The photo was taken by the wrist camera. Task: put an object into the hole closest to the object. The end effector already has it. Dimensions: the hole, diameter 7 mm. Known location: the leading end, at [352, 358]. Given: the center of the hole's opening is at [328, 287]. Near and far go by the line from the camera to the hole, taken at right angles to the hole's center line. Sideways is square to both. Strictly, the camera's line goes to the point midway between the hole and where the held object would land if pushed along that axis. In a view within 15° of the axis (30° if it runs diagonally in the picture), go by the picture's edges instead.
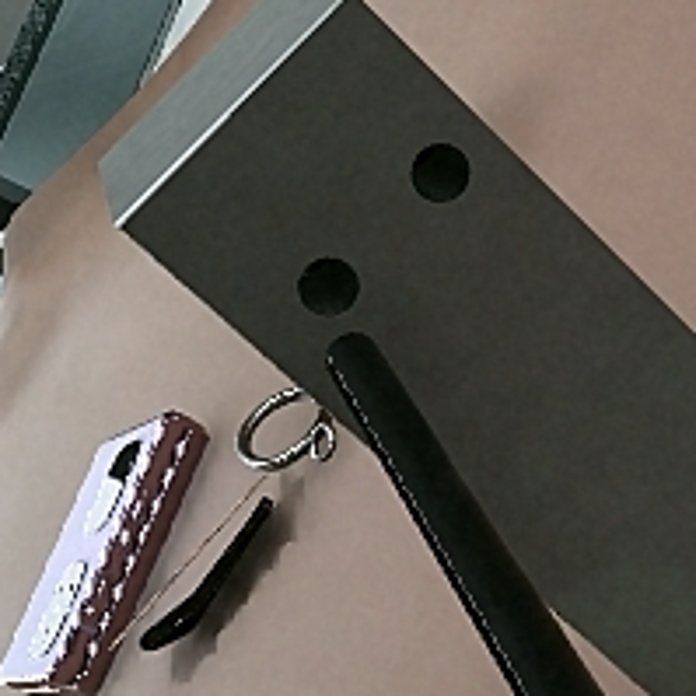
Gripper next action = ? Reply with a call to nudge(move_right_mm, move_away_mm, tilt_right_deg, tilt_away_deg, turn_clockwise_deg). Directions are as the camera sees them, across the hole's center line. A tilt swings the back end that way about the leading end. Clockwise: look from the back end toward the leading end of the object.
nudge(1.9, -0.7, 0, -6, 0)
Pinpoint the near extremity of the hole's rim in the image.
[313, 261]
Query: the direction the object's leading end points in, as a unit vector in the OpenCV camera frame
[-0.38, -0.36, 0.86]
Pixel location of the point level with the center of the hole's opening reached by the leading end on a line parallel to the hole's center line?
[317, 300]
